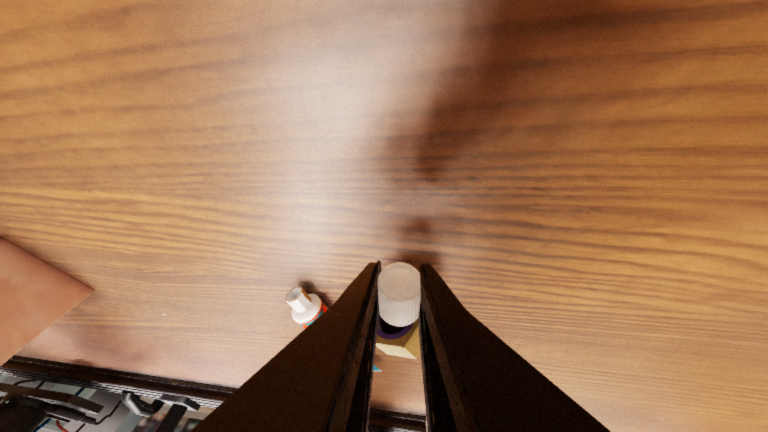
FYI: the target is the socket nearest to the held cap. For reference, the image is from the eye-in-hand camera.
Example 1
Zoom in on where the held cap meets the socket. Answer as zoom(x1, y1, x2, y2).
zoom(340, 270, 460, 390)
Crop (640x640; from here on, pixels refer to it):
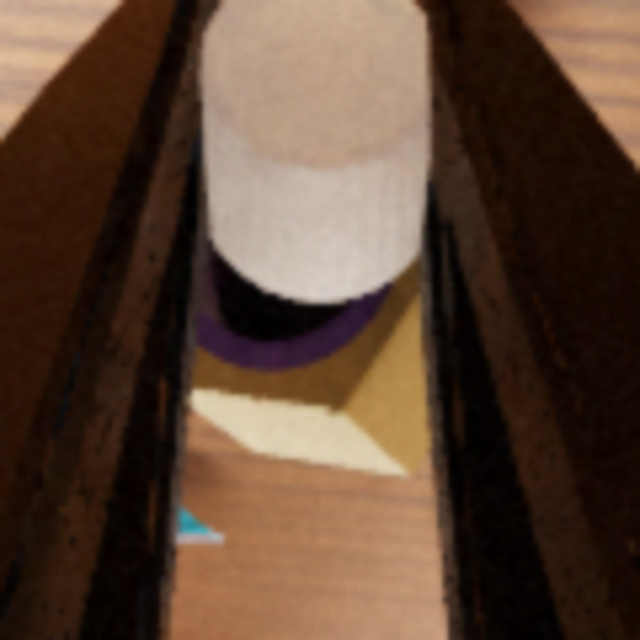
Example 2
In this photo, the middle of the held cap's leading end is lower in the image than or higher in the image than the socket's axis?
Lower
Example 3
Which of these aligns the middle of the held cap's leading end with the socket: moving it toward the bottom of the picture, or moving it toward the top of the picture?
Up
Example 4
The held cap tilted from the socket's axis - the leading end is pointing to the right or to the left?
Left
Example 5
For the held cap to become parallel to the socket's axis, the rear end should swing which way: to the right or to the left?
Left
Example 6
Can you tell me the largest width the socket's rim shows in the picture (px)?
217
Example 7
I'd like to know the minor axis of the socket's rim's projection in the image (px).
195
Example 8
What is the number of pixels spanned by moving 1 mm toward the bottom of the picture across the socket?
11.5
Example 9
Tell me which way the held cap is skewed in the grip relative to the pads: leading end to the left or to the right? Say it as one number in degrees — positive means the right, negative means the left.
-1.1
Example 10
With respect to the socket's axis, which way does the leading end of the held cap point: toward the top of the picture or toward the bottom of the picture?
Down
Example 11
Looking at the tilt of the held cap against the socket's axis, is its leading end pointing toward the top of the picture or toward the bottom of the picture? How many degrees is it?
5.4 degrees down
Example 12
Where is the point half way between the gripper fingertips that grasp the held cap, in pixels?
[313, 28]
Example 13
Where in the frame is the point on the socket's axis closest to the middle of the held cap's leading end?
[205, 144]
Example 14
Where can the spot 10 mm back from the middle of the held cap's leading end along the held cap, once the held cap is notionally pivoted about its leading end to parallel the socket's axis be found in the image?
[279, 129]
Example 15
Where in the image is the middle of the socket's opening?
[276, 228]
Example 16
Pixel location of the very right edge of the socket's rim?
[377, 218]
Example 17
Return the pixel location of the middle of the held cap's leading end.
[316, 180]
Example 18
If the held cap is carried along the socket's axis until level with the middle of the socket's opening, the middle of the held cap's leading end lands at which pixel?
[375, 263]
